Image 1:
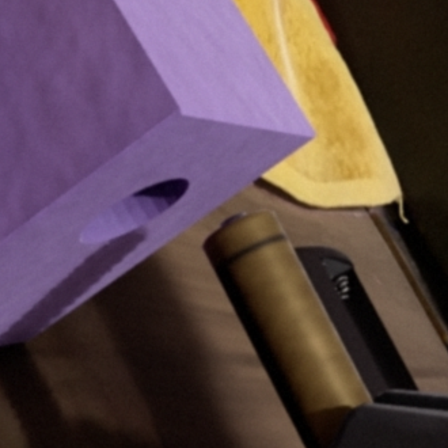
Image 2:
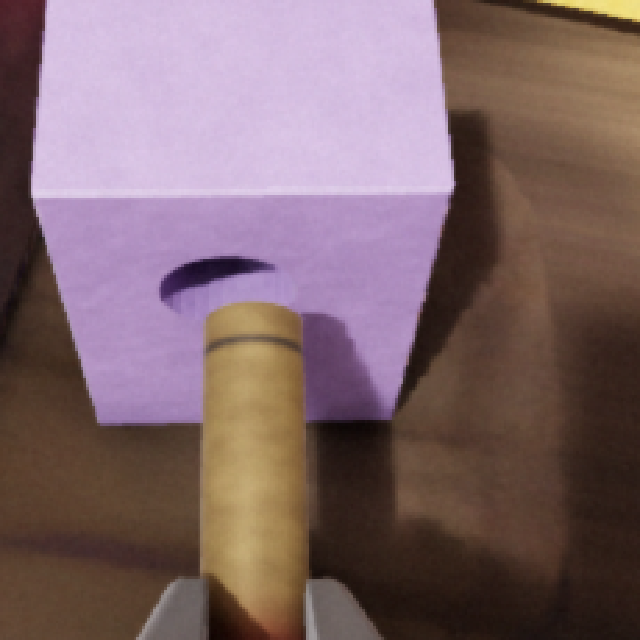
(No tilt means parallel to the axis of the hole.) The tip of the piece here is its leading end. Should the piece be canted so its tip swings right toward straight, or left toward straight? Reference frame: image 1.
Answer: Left
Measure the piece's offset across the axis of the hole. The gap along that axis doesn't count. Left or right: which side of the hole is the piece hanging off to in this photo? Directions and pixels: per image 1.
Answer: right
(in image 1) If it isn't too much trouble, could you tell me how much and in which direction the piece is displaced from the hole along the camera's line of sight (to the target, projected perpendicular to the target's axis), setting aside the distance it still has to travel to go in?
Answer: 1.4 mm toward the camera
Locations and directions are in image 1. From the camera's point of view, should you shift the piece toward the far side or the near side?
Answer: The far side
